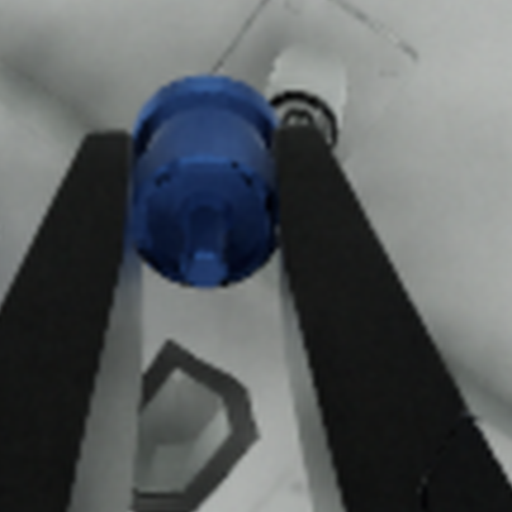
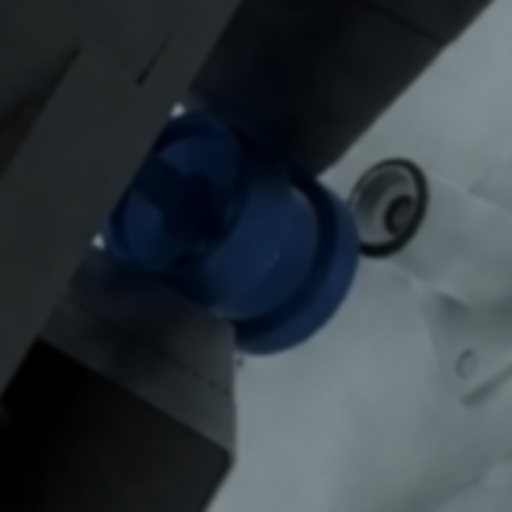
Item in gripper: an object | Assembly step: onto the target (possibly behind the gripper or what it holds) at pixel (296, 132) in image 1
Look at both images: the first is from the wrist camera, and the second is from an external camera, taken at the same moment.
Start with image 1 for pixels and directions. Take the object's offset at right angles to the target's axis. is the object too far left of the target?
yes
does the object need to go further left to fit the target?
no
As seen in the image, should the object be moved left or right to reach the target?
Right
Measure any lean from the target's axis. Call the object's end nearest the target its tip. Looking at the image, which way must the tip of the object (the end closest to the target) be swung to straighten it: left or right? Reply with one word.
right
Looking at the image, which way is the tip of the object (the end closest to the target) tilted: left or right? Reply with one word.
left
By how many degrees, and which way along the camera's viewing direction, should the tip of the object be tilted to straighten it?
4° away from the camera
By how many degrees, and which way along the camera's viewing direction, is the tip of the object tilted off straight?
4° toward the camera
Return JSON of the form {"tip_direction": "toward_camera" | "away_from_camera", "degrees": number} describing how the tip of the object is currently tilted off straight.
{"tip_direction": "toward_camera", "degrees": 4}
